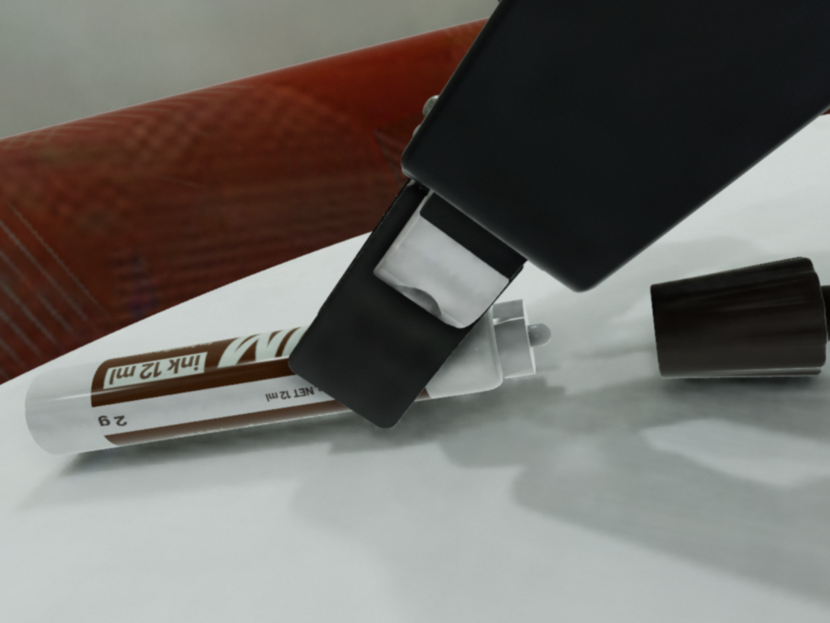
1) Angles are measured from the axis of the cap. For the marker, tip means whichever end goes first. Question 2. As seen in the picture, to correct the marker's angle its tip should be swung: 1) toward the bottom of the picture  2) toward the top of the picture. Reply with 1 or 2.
1

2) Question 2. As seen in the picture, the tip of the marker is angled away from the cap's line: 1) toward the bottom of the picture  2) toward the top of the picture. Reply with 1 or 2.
2

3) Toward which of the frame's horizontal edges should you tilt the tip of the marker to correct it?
Toward the bottom edge

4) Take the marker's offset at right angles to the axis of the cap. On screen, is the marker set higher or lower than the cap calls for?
higher

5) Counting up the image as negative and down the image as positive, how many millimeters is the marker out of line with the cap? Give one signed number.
-1.8 mm

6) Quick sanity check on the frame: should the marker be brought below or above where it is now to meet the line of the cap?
Below

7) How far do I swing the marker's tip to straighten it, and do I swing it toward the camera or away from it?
6°, toward the camera
